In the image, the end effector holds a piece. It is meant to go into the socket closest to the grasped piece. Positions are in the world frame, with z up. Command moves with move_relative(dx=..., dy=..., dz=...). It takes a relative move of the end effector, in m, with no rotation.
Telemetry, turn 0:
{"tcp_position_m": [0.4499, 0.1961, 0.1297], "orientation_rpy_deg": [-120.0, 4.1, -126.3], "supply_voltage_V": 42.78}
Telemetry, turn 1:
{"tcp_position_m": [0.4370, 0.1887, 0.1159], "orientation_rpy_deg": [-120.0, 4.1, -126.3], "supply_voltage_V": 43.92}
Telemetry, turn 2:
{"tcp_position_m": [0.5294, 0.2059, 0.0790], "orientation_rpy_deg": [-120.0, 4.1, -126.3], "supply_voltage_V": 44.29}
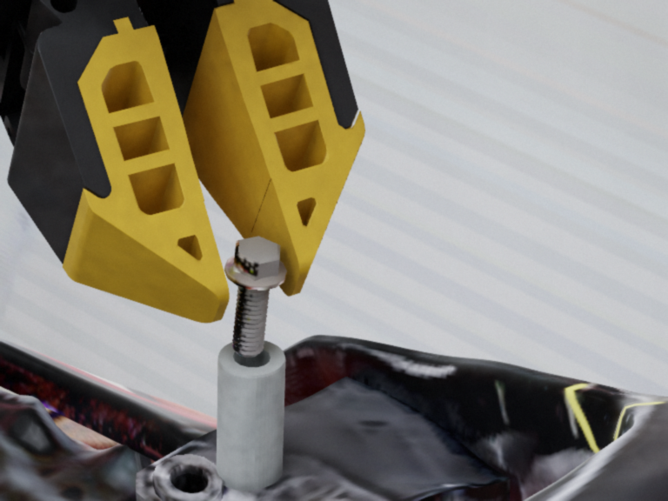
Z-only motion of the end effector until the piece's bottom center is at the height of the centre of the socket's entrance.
move_relative(dx=0.0000, dy=0.0000, dz=-0.0020)
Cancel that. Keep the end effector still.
move_relative(dx=0.0000, dy=0.0000, dz=0.0000)
